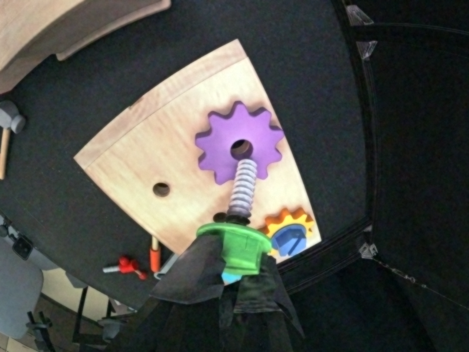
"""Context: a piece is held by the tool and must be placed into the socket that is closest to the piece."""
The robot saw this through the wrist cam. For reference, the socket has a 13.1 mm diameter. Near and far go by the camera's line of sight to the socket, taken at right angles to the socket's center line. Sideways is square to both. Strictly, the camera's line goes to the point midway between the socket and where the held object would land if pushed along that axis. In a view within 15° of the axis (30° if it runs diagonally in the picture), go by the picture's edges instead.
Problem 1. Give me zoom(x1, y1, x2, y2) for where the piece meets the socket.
zoom(180, 110, 300, 230)
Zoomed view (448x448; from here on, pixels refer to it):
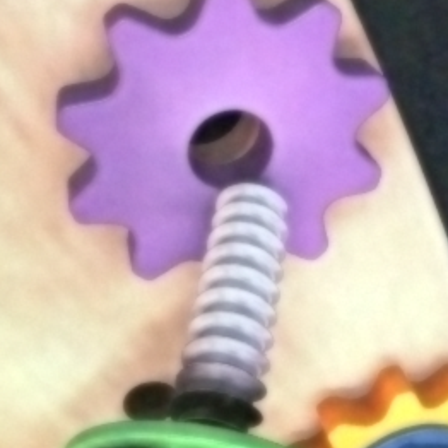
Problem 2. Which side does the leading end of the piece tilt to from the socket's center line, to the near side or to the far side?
Near side
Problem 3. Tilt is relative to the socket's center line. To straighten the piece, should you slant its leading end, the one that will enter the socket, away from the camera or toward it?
away
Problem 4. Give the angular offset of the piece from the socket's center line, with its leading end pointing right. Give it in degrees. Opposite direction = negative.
+25
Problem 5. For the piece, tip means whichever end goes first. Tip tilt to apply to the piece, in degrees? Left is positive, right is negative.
+25°
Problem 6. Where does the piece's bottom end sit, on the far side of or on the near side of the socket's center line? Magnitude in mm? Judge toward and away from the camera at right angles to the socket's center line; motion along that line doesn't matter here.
8.4 mm to the far side
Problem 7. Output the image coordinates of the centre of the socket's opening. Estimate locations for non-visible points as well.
(231, 150)
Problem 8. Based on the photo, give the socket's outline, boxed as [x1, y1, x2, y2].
[188, 111, 272, 188]
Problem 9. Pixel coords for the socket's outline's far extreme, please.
(247, 183)
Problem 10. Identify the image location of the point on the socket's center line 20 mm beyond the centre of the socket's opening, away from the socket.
(263, 215)
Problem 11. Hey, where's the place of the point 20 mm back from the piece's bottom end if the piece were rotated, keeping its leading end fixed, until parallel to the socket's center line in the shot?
(286, 279)
